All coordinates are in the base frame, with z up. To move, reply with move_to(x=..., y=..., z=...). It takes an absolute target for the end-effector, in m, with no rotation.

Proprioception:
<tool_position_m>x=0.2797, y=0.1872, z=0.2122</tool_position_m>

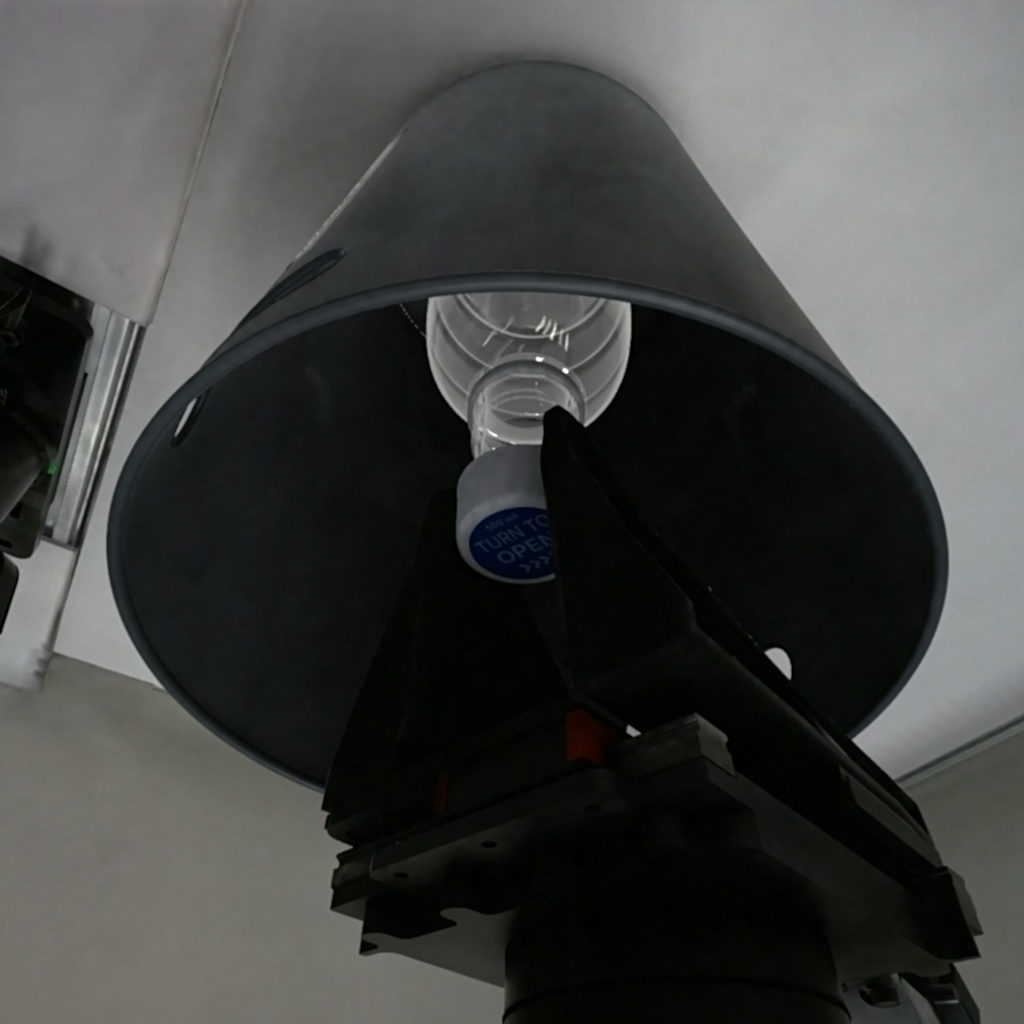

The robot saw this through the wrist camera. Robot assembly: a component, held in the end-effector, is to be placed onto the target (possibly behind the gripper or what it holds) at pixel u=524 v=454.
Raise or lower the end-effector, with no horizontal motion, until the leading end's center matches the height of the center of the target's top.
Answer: move_to(x=0.2797, y=0.1872, z=0.1998)
